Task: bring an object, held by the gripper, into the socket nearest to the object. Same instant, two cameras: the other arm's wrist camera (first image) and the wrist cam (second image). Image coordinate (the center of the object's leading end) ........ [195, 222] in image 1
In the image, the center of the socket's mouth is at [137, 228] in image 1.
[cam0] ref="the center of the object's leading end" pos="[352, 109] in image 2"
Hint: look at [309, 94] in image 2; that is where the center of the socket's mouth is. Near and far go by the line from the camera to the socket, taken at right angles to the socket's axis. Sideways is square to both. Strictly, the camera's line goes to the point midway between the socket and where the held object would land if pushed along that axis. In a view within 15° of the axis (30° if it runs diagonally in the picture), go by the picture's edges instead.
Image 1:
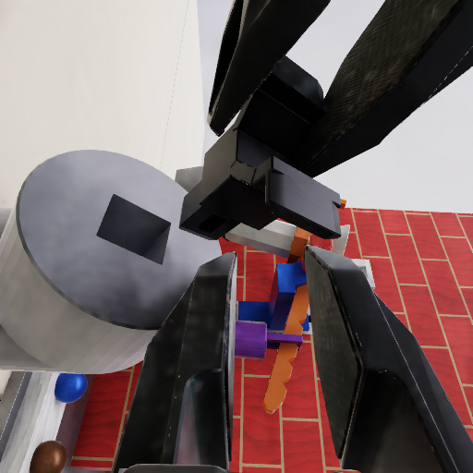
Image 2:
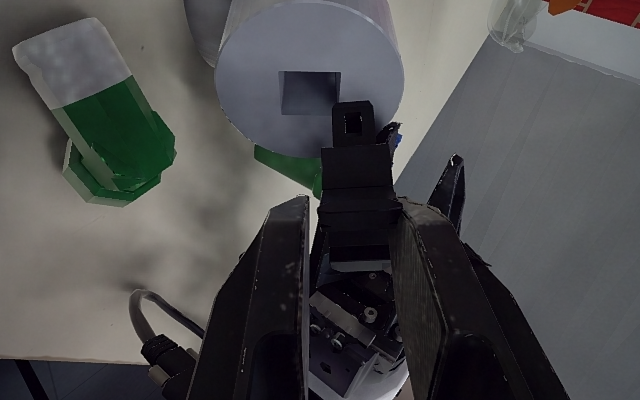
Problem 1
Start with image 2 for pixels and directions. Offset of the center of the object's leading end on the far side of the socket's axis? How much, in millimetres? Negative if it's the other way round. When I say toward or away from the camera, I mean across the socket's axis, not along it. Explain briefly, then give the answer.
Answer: Image 2: leading end at [352, 109], socket at [309, 94]
Image 1: leading end at [195, 222], socket at [137, 228]
Let g be the gap along the axis, d the offset away from image 2's camera, and s the offset to the right in image 2
s ≈ 13.1 mm
In image 2 it looks 4.1 mm out along the axis: 0.61 g + 0.79 d - 0.06 s = 4.1
In image 1 it looks 11.1 mm out along the axis: 0.71 g - 0.67 d + 0.23 s = 11.1
Solving: g = 10.0 mm, d = -1.5 mm
Answer: -1.5

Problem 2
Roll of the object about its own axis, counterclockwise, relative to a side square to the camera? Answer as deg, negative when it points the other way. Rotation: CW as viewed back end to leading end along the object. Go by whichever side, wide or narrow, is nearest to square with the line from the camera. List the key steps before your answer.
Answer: Across its leading end, its midline runs from [334, 110] to [370, 108]
Square to the camera, that would run from [334, 111] to [370, 108]
So it's rolled about 1° clockwise
Answer: -1

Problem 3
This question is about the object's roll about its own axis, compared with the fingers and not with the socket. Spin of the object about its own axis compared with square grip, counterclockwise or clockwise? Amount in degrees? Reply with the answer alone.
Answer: counterclockwise, 7°

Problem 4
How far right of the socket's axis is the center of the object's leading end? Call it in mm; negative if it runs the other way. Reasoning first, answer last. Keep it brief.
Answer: Leading end at [352, 109], socket at [309, 94]
Gap along the axis ≈ 10.0 mm
Pushed straight in, it lands at [350, 88]
Its miss has a component of 41.1 px right
Scale that way ≈ 3.13 px/mm
Offset = 41.1 / 3.13 = 13.1 mm
Answer: 13.1

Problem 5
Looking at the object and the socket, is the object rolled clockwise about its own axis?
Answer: no

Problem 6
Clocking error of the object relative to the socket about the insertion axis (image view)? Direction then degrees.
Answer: CCW 7 deg

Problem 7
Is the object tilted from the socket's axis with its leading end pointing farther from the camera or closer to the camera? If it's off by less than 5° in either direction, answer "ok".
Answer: closer

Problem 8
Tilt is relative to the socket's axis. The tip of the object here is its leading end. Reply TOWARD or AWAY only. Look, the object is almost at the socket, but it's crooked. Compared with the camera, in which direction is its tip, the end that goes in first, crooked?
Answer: TOWARD
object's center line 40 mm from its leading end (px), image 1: [291, 142]
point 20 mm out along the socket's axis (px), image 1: [171, 184]
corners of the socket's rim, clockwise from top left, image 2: [278, 70], [341, 72], [337, 115], [281, 115]
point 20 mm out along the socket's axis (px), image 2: [309, 138]
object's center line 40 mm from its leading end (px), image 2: [359, 233]
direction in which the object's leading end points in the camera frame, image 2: [-0.01, -0.90, 0.44]
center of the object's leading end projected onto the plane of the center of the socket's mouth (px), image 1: [177, 241]

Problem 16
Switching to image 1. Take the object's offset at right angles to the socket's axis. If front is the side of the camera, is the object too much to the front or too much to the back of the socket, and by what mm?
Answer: Too much to the back, 6.6 mm.

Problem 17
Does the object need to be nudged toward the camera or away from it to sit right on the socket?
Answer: Toward it
